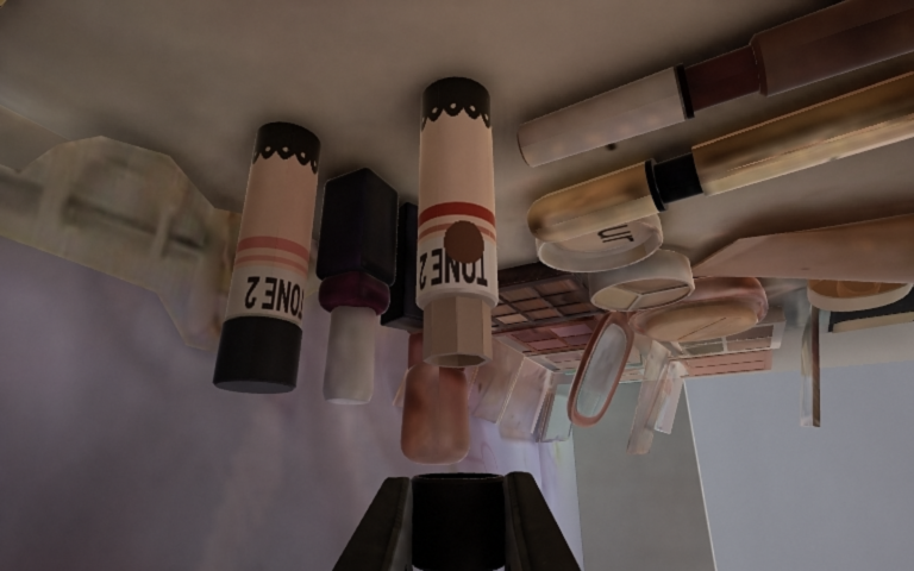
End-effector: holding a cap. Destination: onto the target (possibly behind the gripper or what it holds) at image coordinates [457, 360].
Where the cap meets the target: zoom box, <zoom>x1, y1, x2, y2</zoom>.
<zoom>320, 201, 690, 571</zoom>
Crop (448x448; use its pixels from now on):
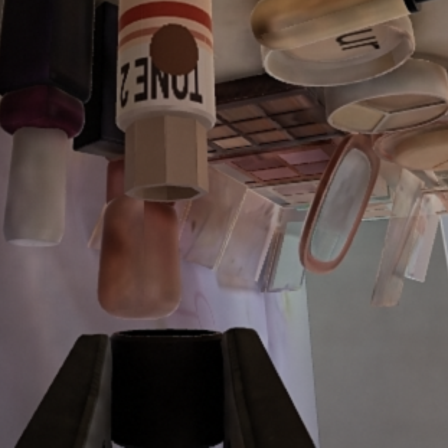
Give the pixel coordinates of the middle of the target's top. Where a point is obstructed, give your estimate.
(166,193)
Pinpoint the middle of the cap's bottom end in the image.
(167,332)
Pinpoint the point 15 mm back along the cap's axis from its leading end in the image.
(168,430)
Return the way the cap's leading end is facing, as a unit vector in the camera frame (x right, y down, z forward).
[-0.01, -0.96, 0.29]
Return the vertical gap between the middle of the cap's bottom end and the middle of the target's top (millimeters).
24 mm
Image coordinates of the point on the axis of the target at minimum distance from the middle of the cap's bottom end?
(167,332)
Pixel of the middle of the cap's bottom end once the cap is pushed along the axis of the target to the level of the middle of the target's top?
(166,195)
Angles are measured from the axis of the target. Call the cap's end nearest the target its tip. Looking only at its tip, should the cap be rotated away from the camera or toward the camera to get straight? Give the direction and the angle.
Away from the camera, 5°
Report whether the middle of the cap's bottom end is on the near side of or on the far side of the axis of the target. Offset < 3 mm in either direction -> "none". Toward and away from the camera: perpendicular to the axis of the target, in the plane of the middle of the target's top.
none
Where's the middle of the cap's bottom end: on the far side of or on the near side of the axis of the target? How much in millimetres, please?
far side, 2 mm
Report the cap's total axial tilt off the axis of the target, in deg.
5 degrees
